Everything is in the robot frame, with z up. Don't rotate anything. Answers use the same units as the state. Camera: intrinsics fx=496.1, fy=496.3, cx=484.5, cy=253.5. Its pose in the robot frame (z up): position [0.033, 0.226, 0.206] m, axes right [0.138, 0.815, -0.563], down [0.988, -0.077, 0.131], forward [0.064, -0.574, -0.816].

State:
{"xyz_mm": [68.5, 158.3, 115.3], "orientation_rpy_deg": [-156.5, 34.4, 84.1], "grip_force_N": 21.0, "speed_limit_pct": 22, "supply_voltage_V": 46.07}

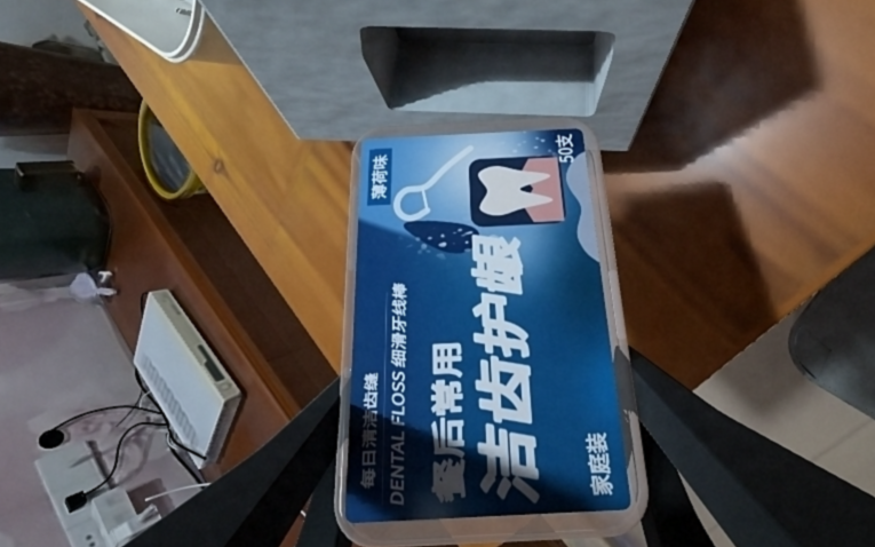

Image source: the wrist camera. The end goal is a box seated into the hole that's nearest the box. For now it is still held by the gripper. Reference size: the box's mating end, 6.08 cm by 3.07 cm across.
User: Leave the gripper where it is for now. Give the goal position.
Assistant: [68.5, 158.3, 115.3]
